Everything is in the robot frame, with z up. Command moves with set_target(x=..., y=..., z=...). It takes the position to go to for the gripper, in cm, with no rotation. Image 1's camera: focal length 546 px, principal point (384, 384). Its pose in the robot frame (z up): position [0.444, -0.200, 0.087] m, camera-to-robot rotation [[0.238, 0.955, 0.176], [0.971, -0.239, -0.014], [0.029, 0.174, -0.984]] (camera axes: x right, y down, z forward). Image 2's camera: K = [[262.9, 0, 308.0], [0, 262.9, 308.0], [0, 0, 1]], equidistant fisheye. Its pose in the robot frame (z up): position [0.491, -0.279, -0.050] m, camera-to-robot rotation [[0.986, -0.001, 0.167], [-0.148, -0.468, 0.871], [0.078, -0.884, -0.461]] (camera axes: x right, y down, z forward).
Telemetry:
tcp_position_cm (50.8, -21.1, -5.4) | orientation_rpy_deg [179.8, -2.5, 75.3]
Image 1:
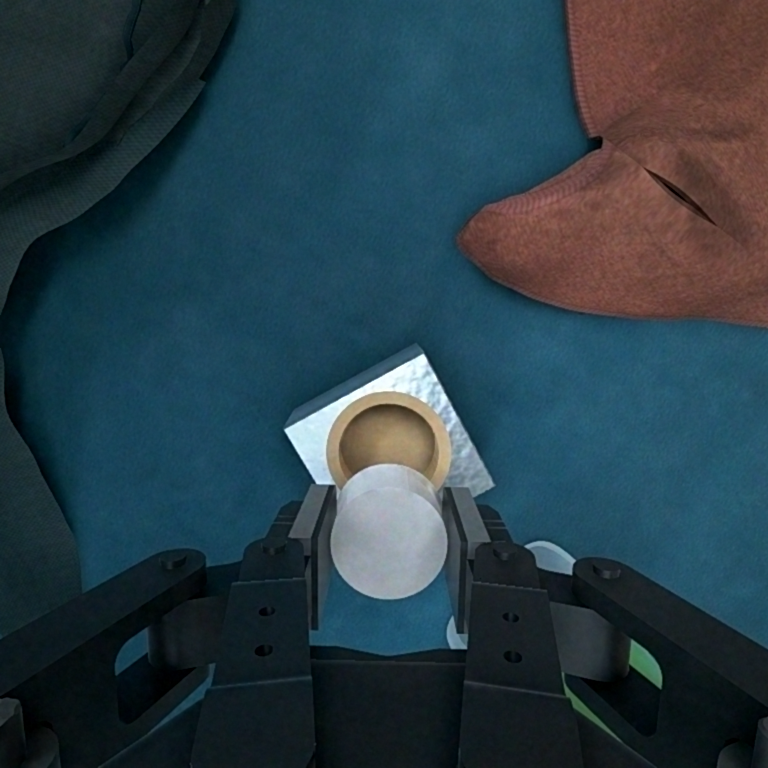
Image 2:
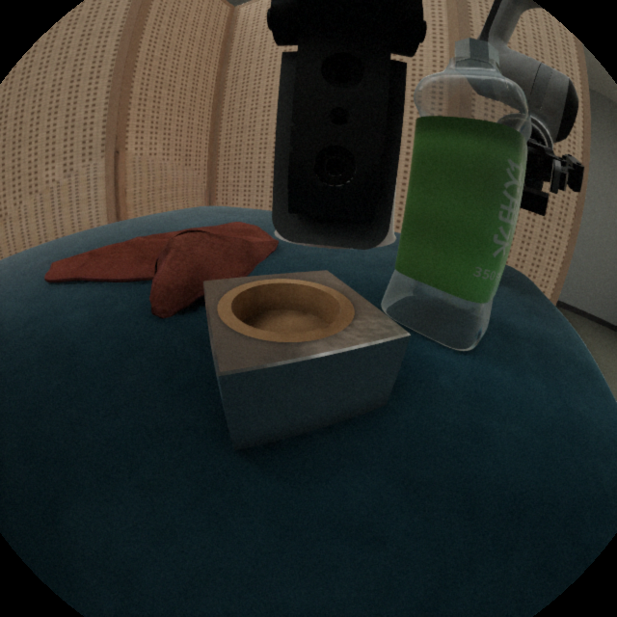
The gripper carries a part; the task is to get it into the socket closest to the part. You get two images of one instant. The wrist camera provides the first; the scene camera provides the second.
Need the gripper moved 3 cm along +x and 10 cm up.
set_target(x=53.8, y=-21.1, z=4.6)
